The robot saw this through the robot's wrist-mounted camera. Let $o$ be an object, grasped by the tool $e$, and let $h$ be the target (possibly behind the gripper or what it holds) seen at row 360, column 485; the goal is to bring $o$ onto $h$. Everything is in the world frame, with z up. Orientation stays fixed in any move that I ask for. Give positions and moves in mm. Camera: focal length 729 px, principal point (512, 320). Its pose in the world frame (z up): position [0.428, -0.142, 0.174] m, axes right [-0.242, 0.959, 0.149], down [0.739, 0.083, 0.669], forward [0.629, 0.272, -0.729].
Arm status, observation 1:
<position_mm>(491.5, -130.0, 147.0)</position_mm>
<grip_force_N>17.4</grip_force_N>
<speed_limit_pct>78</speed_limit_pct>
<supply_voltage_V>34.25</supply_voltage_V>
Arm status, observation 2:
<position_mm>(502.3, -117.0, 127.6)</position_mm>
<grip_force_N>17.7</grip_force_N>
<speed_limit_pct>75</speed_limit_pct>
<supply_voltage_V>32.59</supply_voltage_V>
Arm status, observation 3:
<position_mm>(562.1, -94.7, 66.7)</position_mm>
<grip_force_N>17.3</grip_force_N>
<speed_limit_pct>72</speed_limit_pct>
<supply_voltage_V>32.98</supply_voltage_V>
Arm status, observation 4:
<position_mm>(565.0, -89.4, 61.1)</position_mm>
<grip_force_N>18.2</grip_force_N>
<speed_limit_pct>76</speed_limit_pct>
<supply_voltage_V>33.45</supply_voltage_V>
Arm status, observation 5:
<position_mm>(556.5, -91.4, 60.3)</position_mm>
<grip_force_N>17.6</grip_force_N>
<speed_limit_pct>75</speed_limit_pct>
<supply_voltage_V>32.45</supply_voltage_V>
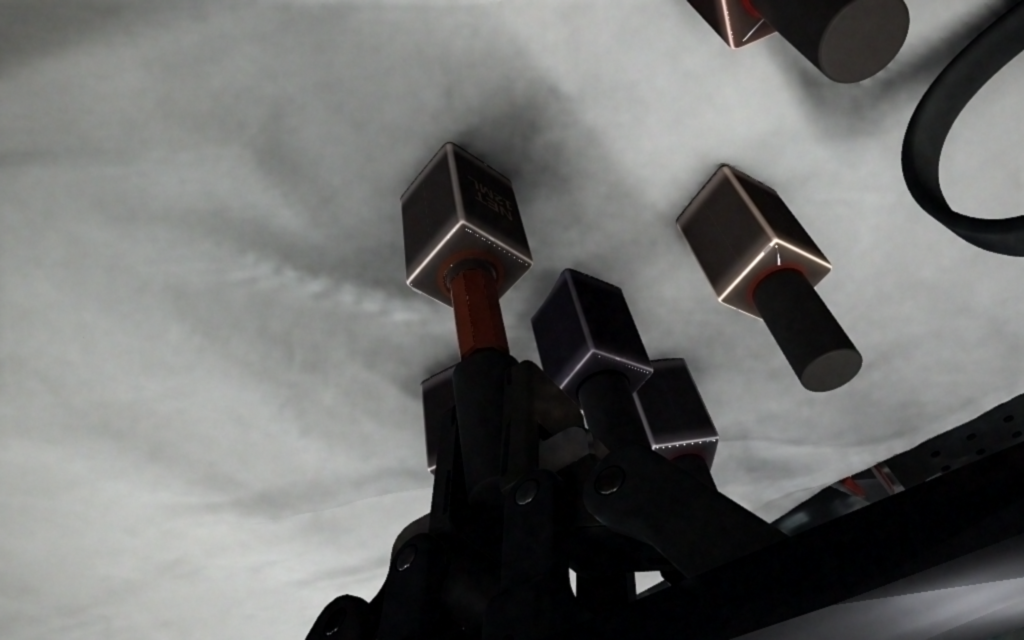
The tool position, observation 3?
(562.1, -94.7, 66.7)
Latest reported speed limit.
75%
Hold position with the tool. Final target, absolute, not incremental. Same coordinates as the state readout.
(556.5, -91.4, 60.3)
